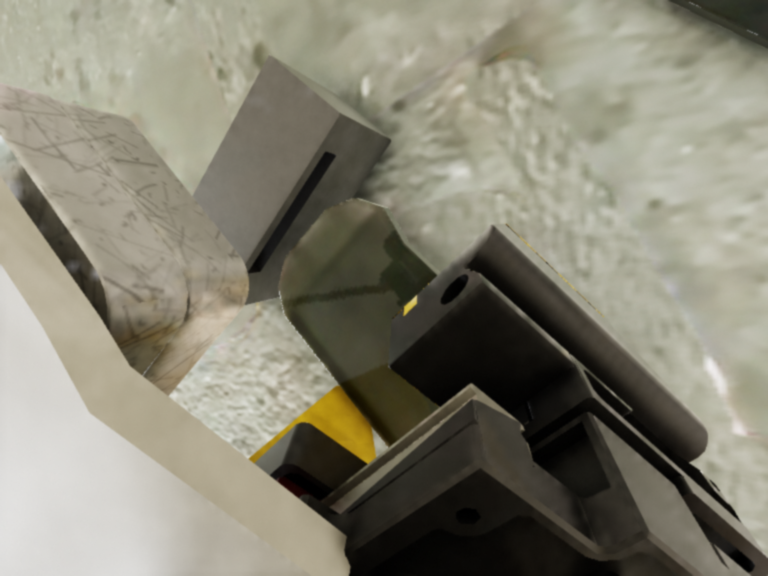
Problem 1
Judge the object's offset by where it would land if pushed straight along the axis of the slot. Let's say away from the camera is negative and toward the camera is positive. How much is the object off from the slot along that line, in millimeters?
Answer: -5 mm
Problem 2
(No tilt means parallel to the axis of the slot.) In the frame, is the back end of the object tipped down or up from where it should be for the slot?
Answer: down
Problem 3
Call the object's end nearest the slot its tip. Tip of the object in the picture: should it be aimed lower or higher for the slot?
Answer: lower
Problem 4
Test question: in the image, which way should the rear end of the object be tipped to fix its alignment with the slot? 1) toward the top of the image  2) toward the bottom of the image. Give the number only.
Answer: 1
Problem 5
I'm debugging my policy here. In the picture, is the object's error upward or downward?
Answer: Downward
